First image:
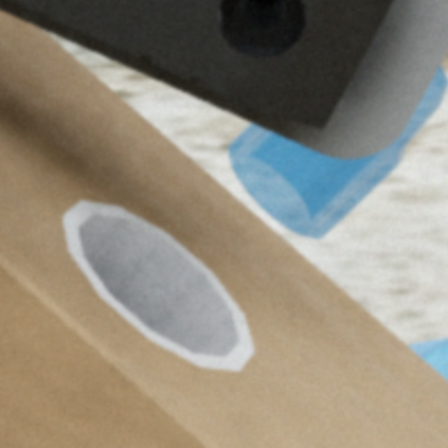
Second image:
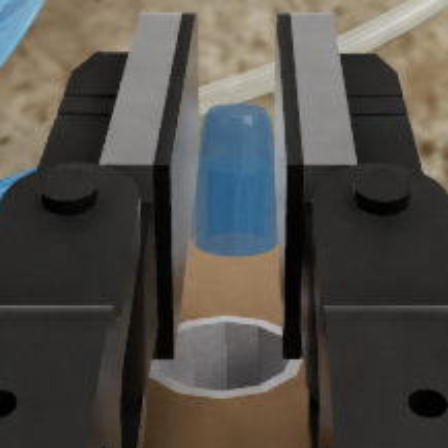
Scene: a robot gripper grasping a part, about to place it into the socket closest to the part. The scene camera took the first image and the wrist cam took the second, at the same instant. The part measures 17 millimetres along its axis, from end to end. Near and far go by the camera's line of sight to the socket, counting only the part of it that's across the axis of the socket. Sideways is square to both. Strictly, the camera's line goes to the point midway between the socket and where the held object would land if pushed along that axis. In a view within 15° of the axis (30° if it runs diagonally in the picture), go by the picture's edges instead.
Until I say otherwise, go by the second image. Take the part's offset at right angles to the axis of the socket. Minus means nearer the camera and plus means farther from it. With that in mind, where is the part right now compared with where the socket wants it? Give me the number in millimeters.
+2.0 mm

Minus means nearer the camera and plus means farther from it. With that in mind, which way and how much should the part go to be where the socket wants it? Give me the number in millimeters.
-2.0 mm

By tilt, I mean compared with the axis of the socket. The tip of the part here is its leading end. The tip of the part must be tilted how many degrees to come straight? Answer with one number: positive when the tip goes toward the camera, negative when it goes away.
-4°

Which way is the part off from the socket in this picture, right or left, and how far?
Right, 1.6 mm

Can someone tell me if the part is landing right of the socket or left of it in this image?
It's landing right of it.
